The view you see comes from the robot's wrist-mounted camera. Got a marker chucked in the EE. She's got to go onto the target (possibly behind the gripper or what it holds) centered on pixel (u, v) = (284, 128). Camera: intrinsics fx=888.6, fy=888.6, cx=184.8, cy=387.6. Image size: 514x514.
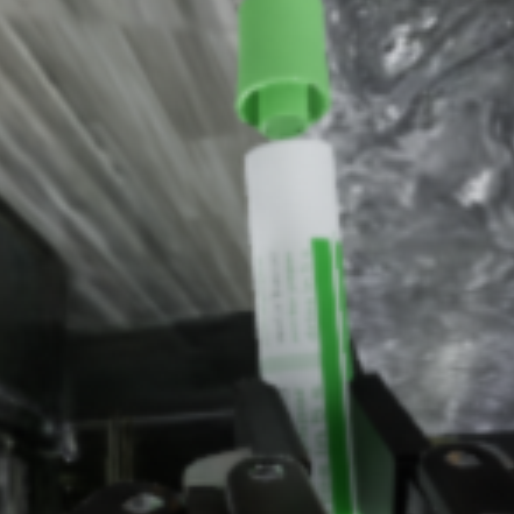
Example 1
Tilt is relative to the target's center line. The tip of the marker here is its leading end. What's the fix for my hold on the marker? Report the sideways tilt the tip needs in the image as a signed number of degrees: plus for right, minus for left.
2°
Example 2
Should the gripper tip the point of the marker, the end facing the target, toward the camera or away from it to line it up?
Away from it
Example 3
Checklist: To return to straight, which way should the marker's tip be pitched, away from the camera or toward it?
The tip should be pitched 13° away from the camera.
